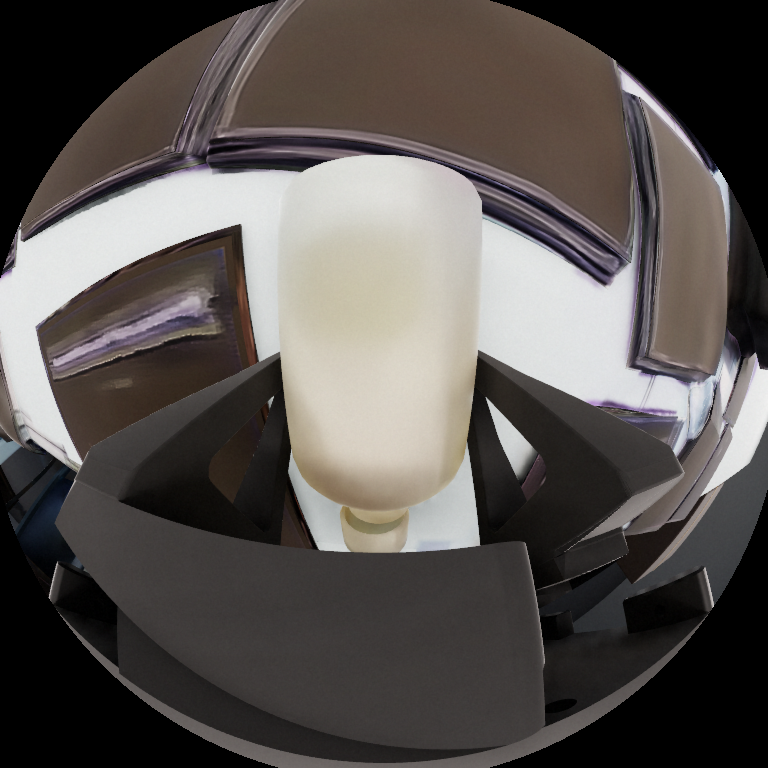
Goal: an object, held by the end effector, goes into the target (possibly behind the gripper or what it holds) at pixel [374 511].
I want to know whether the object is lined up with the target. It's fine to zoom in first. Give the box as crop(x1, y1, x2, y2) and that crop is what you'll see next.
crop(190, 230, 550, 590)
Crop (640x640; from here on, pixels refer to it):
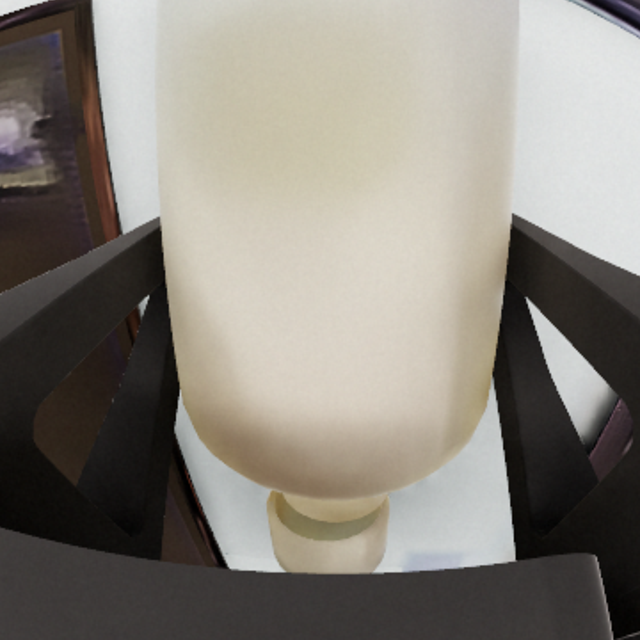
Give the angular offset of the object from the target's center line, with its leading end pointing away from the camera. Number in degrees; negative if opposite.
-1
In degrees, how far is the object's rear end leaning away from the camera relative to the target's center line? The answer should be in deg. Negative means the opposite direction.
1
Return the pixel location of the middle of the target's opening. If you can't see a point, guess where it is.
(328, 499)
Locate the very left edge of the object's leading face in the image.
(281, 482)
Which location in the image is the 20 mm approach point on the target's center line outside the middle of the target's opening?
(326, 439)
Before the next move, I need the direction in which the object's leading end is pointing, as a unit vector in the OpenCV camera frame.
[-0.01, 0.94, 0.34]
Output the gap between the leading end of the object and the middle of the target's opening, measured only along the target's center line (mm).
6.0 mm
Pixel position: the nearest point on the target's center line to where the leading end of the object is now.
(327, 483)
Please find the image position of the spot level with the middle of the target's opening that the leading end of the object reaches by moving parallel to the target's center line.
(335, 499)
